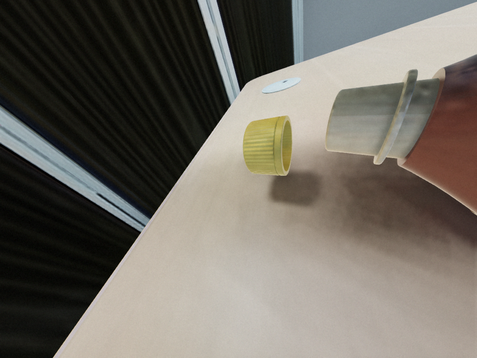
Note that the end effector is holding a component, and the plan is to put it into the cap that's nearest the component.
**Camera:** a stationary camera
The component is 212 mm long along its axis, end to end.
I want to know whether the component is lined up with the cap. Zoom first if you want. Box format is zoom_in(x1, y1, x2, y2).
zoom_in(217, 0, 477, 260)
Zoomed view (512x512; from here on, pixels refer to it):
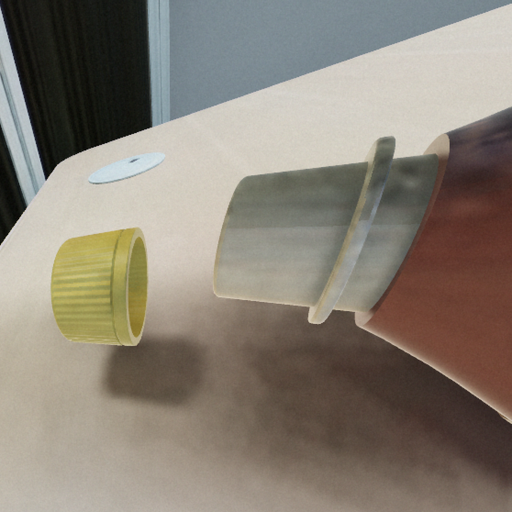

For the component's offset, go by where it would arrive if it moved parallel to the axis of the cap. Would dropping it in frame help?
Yes

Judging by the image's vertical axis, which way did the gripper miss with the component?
Up

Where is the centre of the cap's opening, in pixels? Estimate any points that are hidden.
(138, 288)

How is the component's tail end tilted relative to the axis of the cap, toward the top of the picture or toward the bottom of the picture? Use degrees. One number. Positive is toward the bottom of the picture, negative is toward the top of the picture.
+8

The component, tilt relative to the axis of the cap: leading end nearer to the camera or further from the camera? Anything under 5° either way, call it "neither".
Further

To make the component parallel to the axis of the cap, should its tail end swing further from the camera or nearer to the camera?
Further

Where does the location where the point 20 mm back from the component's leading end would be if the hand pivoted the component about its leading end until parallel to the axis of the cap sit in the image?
(350, 227)

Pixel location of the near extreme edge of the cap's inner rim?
(127, 293)

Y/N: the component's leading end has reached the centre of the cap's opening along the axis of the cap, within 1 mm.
No

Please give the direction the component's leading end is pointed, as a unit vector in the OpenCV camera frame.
[-0.75, -0.25, 0.61]

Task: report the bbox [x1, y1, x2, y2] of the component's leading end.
[211, 176, 246, 296]

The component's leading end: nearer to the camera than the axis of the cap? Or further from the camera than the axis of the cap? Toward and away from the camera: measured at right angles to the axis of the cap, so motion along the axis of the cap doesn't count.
Further

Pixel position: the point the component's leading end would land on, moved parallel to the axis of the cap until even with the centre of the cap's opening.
(142, 250)

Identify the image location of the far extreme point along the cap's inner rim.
(147, 285)

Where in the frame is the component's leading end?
(229, 240)
